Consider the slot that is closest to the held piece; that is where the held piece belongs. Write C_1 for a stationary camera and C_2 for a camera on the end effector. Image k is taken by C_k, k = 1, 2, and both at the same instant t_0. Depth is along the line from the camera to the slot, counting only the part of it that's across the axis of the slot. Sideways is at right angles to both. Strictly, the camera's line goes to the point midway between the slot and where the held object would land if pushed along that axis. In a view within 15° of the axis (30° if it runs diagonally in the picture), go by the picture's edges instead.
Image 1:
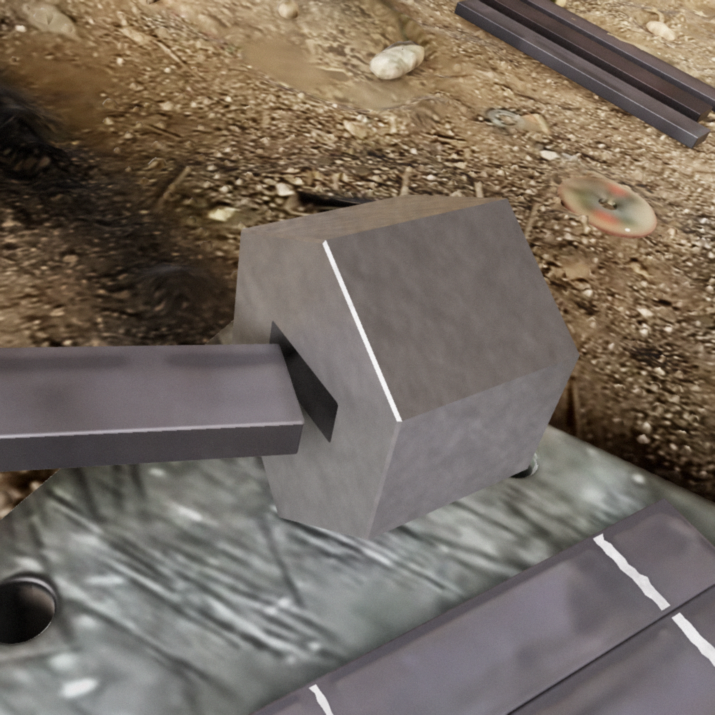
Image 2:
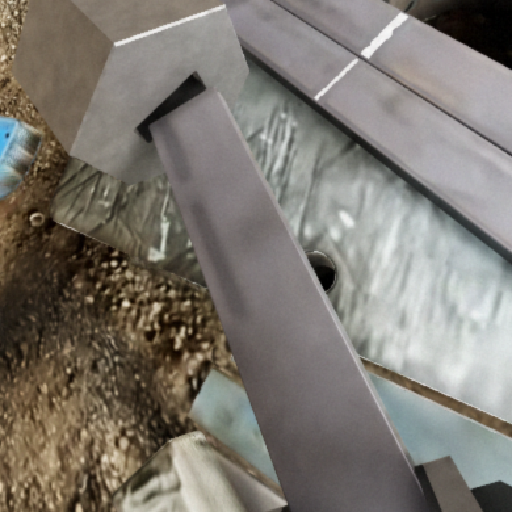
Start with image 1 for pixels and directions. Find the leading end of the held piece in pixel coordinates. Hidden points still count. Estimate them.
(288, 396)
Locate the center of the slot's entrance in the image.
(300, 380)
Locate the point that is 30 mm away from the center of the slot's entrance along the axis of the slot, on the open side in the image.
(164, 423)
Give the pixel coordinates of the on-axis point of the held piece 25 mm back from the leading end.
(164, 401)
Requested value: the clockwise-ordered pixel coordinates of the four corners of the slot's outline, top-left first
(272, 319), (338, 404), (330, 443), (267, 359)
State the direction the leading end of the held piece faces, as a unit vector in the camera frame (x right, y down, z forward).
[0.94, -0.02, 0.33]
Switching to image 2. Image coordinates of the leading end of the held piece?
(185, 111)
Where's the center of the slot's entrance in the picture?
(171, 108)
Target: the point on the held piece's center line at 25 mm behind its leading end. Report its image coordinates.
(214, 176)
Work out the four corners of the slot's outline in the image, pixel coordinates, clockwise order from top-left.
(132, 130), (195, 70), (207, 88), (148, 143)
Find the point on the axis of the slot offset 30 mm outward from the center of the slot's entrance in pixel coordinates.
(231, 170)
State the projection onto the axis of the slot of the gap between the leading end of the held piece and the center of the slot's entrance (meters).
0.004
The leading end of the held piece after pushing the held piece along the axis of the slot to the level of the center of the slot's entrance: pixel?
(178, 103)
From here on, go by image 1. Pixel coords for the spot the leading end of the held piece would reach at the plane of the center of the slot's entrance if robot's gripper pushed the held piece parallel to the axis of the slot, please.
(306, 391)
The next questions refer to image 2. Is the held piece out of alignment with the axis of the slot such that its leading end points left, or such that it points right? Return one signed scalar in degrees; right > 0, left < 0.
17
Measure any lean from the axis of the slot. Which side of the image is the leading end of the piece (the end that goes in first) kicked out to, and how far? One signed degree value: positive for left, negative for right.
-17°
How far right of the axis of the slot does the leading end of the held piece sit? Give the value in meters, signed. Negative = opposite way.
0.003
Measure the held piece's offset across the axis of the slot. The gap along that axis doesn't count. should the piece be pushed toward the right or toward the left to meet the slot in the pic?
toward the left
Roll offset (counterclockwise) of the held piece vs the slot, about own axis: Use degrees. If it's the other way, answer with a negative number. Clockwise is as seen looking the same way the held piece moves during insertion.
3
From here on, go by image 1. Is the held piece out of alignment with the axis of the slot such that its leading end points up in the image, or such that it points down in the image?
down
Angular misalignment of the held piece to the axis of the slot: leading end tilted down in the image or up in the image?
down
